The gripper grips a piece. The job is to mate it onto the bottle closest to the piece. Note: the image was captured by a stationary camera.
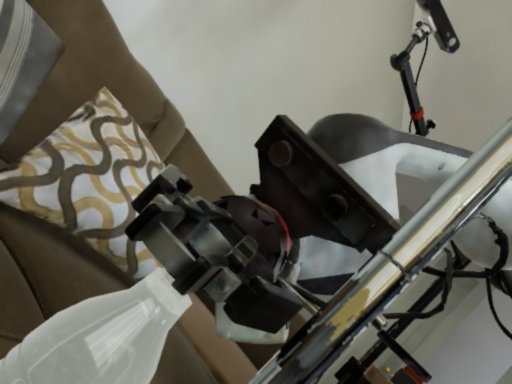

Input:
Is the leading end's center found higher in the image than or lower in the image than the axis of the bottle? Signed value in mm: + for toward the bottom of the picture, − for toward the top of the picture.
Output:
-14.7

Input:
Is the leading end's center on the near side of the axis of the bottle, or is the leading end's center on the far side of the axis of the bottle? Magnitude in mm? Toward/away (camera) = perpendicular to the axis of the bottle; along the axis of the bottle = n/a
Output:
Can't tell exactly from this view: somewhere between 4.0 mm to the far side and 19.0 mm to the far side. A closer look or another angle would help.
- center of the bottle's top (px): [175, 285]
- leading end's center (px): [160, 258]
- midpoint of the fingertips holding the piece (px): [163, 247]
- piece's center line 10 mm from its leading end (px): [175, 245]
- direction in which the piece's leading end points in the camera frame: [-0.73, 0.67, -0.14]
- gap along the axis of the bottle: 2.8 mm
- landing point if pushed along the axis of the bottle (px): [156, 262]
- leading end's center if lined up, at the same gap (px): [179, 281]
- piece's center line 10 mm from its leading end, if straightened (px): [175, 244]
